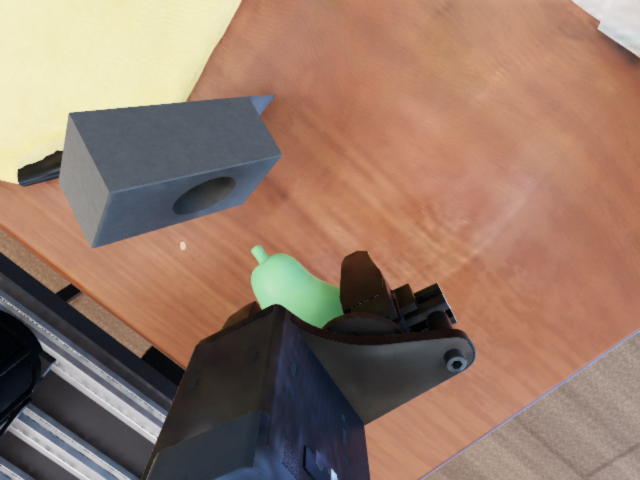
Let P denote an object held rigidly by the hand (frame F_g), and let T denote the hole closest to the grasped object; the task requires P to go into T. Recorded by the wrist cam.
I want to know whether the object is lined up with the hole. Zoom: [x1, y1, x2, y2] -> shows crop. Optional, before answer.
[60, 70, 330, 340]
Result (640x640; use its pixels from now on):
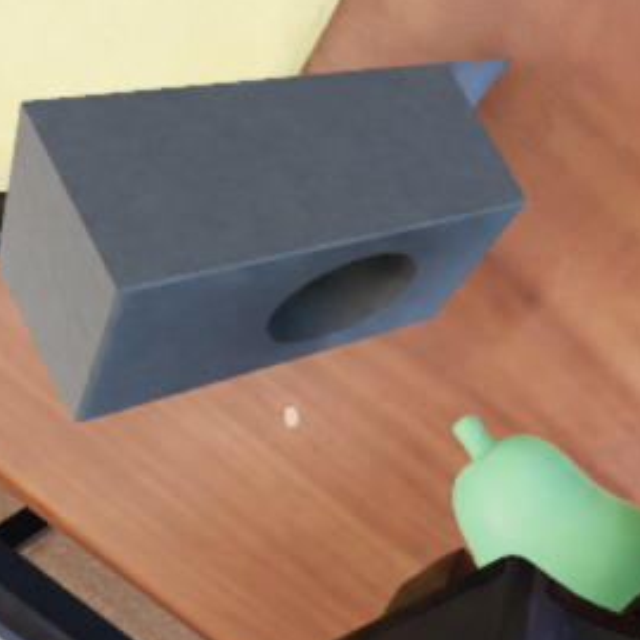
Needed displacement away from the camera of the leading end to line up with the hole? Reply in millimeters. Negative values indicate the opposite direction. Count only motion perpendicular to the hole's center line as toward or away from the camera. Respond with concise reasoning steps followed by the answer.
Leading end at [461, 419], hole at [343, 299]
Gap along the axis ≈ 27.3 mm
Pushed straight in, it lands at [384, 281]
Its miss has a component of 2.7 px farther from the camera
Scale that way ≈ 2.1 px/mm
Offset = 2.7 / 2.1 = 1.3 mm
So: -1.3
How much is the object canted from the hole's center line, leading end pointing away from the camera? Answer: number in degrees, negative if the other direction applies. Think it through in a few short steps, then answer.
If it were straight, the object would be seen about 78° from end-on
It's seen about 84° from end-on
Its rear end leans 84 - 78 = 6° farther from the camera, so its leading end points closer to the camera
So: -6
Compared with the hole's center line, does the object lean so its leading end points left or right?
Left
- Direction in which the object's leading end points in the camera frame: [-0.58, -0.81, 0.03]
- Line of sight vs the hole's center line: 70 degrees
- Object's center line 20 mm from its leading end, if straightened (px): [520, 524]
